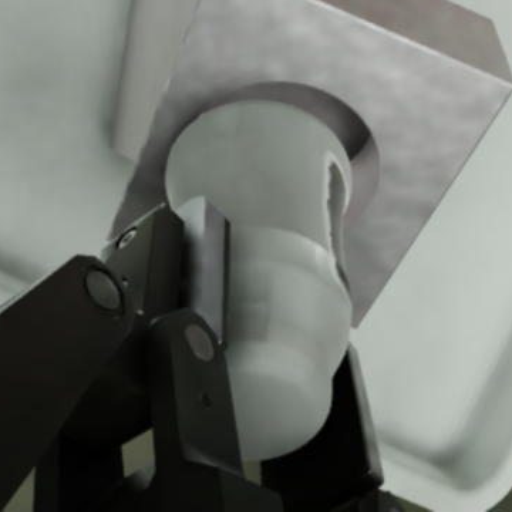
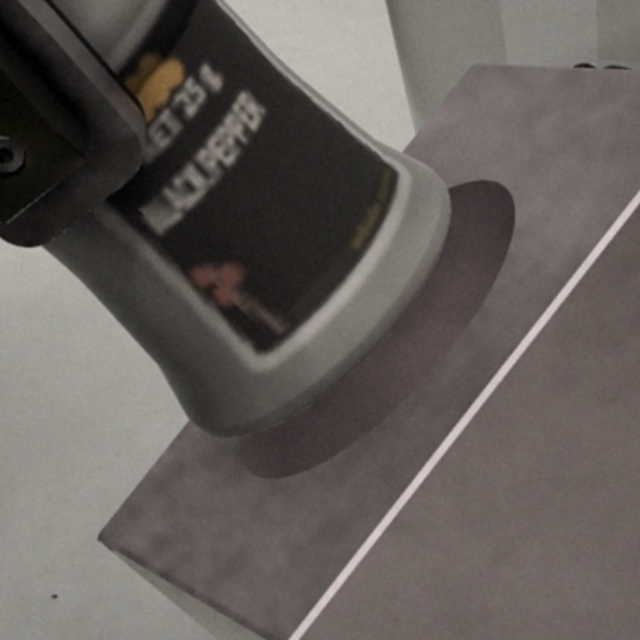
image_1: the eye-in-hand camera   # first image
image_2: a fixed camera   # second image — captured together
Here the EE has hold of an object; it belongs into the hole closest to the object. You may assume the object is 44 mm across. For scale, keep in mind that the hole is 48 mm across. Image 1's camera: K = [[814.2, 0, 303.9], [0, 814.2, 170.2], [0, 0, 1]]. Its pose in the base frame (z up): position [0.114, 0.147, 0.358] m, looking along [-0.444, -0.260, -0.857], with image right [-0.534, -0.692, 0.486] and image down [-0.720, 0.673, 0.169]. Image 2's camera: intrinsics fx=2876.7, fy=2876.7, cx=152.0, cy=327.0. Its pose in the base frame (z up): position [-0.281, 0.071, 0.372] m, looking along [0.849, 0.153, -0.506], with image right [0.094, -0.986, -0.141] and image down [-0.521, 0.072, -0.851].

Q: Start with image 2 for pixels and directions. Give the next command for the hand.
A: Tilt the object's back end 3° further from the camera, pivoting on its leading end. Shift the object 0.24 cm toward the top of the picture and 0.45 cm nearer to the camera. Then push it straight in.
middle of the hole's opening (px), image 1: (281, 169)
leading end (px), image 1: (259, 179)
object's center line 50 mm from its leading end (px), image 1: (251, 329)
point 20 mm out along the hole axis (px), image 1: (275, 218)
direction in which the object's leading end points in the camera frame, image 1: [-0.02, -0.55, 0.83]
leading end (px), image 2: (321, 305)
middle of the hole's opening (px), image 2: (373, 327)
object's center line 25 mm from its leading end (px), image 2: (186, 176)
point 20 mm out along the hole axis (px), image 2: (261, 226)
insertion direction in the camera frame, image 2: [0.72, 0.62, 0.30]
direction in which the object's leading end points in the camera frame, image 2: [0.69, 0.63, 0.36]
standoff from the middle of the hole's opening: 0.55 cm
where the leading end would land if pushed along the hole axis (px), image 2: (351, 332)
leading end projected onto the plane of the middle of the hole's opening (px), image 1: (261, 166)
